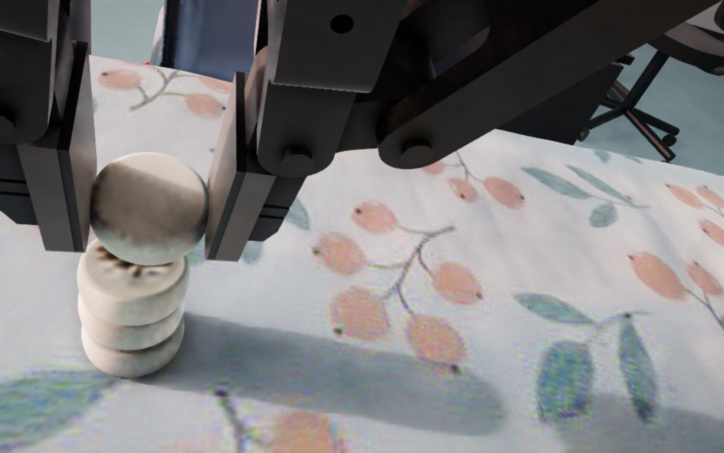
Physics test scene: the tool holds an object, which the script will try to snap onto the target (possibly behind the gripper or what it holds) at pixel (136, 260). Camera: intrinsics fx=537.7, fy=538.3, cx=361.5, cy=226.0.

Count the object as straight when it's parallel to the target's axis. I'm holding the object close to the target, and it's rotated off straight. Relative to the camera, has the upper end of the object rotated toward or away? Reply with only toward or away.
toward
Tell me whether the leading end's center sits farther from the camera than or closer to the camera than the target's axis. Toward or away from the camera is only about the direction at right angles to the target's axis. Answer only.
farther
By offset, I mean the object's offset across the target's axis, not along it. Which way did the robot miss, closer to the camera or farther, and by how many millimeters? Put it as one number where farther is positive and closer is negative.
+2.1 mm
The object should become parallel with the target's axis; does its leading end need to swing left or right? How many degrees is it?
0 deg
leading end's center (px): (150, 219)
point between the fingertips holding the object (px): (152, 201)
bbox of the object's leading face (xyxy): [91, 174, 205, 267]
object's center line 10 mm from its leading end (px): (152, 196)
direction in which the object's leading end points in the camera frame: [-0.36, 0.48, 0.80]
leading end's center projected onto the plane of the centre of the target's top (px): (147, 254)
